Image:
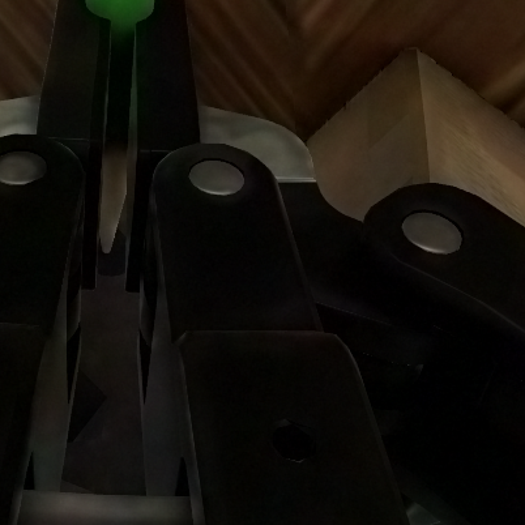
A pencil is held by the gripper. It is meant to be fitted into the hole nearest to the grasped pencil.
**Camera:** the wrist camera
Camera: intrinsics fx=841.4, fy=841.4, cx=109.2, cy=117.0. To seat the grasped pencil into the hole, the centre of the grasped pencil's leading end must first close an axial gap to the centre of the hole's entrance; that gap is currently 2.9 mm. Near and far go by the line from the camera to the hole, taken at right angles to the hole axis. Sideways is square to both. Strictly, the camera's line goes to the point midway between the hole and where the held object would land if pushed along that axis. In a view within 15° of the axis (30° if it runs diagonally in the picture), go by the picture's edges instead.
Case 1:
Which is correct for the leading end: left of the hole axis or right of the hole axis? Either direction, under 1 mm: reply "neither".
right
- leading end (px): (106, 250)
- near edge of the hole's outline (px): (81, 266)
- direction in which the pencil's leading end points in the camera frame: [-0.04, 0.82, 0.57]

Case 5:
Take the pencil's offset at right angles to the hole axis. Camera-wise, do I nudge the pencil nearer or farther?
farther

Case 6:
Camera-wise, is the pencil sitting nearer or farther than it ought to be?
nearer

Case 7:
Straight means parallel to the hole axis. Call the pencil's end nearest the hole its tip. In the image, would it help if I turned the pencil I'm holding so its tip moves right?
No
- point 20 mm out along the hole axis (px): (152, 158)
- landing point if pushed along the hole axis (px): (98, 262)
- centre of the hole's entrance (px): (97, 243)
